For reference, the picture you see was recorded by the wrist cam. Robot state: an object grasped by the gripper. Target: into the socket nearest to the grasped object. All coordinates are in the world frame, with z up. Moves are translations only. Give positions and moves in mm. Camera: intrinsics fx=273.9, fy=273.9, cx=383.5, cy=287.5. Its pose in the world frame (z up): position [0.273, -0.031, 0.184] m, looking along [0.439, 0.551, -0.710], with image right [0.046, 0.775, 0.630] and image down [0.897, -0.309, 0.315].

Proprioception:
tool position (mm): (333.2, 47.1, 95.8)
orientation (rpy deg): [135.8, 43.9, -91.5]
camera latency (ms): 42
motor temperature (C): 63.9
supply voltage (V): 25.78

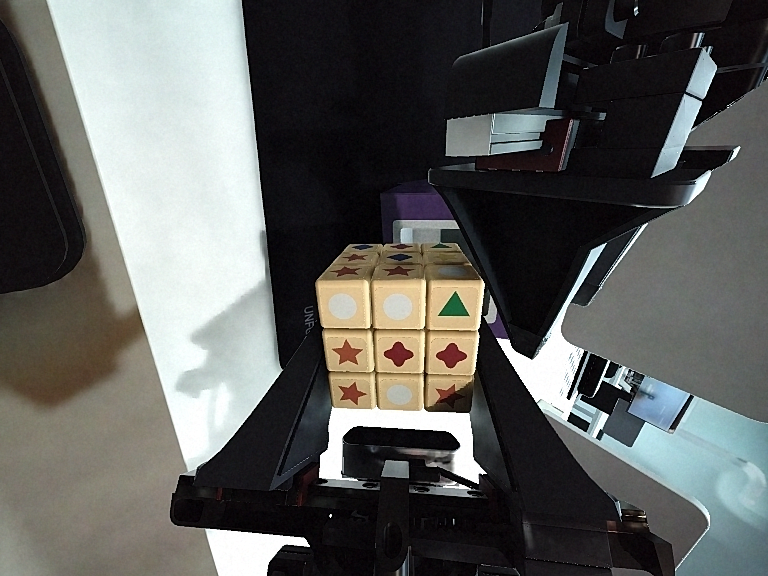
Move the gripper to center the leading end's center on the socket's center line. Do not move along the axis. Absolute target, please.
(335.4, 57.6, 112.0)

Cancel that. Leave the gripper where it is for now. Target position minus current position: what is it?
(0.0, 0.0, 0.0)

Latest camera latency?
42 ms
